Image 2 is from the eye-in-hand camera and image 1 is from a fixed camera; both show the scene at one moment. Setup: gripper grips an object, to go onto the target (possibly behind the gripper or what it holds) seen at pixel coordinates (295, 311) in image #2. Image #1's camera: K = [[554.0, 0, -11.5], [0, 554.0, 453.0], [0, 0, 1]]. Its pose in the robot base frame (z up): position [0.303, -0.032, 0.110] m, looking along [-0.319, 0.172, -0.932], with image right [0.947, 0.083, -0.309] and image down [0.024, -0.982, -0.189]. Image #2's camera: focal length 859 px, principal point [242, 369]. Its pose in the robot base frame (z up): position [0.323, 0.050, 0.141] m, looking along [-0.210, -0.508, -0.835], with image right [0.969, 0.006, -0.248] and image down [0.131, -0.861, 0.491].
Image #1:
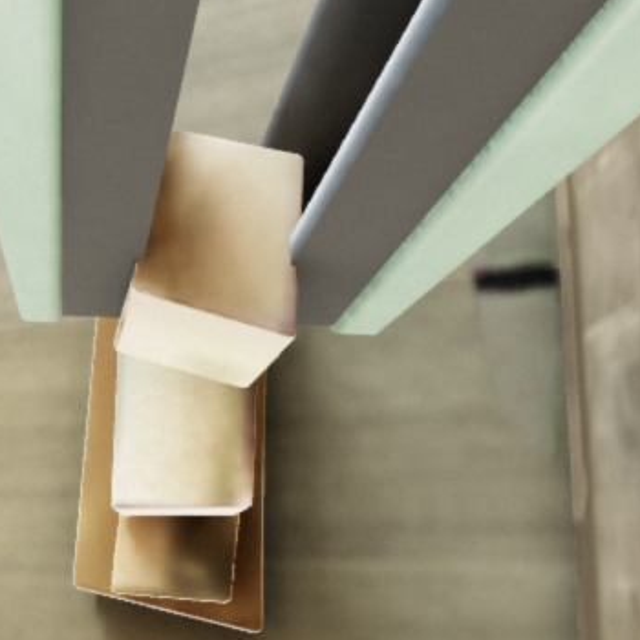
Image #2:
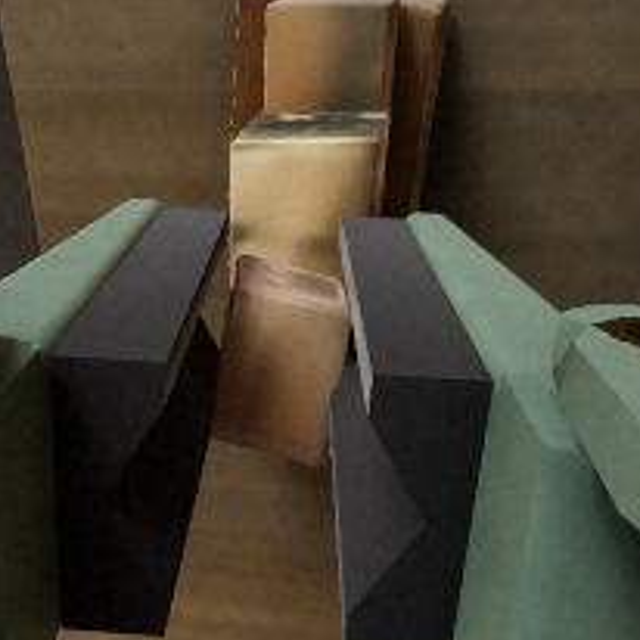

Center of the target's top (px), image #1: [191, 328]
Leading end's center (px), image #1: [192, 297]
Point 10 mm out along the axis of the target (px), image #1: [193, 292]
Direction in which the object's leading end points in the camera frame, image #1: [0.12, 0.30, 0.95]
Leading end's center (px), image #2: [281, 341]
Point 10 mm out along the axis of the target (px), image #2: [280, 346]
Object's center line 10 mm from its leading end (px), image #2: [279, 372]
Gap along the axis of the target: 8.7 mm
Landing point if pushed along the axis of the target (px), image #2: [295, 311]
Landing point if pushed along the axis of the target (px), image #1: [190, 327]
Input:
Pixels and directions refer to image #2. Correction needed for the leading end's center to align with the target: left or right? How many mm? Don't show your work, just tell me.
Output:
Right, 0.1 mm
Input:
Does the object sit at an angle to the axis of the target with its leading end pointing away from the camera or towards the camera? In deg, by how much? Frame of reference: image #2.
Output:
Away, 10°
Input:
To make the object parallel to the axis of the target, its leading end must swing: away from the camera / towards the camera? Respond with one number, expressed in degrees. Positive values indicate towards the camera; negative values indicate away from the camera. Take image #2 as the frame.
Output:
10
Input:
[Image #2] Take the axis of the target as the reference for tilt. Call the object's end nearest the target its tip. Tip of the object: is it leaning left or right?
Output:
Left.
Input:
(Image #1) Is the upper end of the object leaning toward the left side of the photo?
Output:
No
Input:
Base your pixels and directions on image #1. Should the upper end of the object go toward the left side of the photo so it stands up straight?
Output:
Yes
